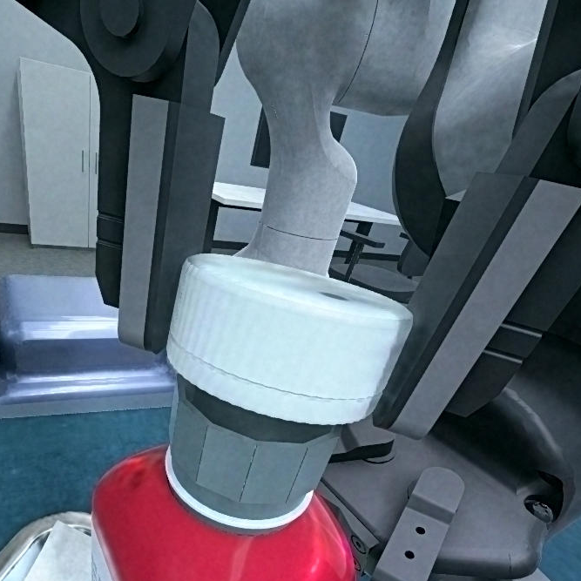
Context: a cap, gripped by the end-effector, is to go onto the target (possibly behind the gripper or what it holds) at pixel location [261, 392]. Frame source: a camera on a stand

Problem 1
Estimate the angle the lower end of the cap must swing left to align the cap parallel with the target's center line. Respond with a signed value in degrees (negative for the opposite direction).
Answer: -1
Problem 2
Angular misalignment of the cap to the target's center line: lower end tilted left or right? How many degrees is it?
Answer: left, 1 degree
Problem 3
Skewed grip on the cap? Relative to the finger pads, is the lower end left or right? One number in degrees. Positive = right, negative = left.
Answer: 1
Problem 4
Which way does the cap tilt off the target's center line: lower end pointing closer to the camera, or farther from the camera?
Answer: closer
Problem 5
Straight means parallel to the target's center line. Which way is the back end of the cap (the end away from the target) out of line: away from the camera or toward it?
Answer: Away from the camera
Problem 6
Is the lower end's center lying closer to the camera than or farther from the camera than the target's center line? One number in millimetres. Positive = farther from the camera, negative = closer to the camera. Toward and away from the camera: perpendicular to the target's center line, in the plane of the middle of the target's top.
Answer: -0.3
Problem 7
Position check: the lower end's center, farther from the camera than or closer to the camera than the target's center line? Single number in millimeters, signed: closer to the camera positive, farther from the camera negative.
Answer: 0.3
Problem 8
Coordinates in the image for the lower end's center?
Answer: (268, 371)
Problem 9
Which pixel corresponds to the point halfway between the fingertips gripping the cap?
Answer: (276, 344)
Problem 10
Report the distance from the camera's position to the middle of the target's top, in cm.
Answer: 8.4 cm
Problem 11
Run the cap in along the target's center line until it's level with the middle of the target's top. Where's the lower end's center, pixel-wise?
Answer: (261, 393)
